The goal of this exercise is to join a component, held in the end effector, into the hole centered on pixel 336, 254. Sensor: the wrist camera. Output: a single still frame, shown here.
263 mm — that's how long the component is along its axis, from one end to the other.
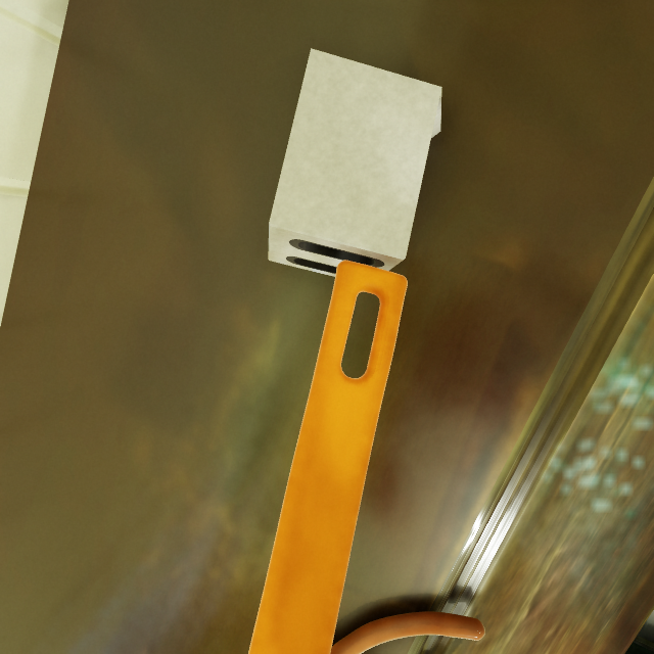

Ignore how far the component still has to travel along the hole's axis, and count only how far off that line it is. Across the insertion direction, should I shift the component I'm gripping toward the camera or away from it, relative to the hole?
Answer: I should shift it away from the camera.

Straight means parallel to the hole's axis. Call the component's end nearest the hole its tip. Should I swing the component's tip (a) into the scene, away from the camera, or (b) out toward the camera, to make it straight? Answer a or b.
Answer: b

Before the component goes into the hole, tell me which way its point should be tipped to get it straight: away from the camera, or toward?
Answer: Toward

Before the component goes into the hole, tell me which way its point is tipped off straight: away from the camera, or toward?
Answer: Away

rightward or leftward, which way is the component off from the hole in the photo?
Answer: rightward

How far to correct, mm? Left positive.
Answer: 12 mm
